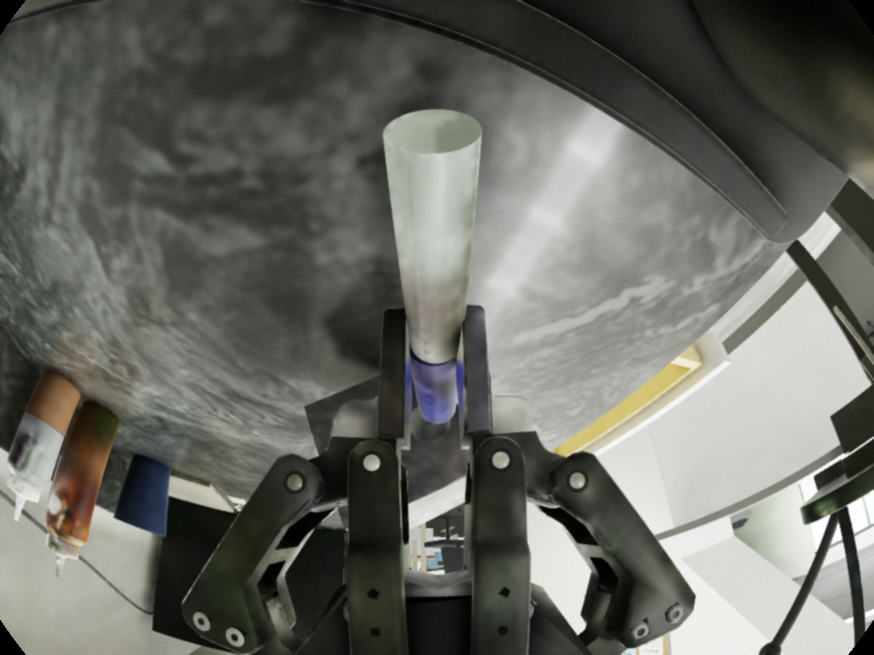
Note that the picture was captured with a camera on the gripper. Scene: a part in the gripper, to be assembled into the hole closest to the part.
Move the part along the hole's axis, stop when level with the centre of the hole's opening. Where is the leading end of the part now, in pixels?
(439, 420)
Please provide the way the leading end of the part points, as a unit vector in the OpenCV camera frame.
[0.04, 0.52, 0.85]
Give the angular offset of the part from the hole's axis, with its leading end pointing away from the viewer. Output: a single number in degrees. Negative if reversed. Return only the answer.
+9
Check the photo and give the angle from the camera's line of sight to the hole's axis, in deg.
26
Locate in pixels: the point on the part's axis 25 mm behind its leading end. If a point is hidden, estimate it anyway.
(434, 386)
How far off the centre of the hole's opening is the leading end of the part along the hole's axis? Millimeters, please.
15.6 mm
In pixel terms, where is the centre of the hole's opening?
(429, 421)
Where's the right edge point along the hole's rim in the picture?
(449, 418)
